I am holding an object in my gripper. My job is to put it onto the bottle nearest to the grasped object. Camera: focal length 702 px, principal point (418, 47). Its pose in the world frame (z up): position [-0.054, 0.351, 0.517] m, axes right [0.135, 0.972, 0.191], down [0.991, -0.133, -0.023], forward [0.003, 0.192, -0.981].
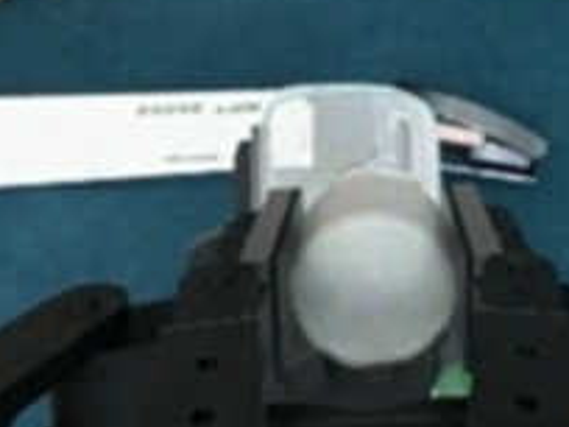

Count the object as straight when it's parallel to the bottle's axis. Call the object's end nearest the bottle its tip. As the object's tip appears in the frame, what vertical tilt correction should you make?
Tip tilted down
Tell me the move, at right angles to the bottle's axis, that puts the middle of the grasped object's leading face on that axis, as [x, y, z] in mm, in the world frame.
[0.8, 4.6, 0.0]
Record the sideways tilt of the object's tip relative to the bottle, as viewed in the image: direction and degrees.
Right, 8°
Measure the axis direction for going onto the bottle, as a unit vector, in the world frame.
[0.00, 0.00, -1.00]
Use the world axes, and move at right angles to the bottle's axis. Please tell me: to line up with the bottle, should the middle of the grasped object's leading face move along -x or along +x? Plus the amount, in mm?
+x, 0.8 mm
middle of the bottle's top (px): (383, 225)
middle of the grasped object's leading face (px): (373, 245)
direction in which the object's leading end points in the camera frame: [-0.06, -0.16, 0.99]
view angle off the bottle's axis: 15°
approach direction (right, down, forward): [-0.19, 0.02, 0.98]
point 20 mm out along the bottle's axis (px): (396, 246)
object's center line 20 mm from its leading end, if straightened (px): (387, 272)
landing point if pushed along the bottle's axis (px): (363, 225)
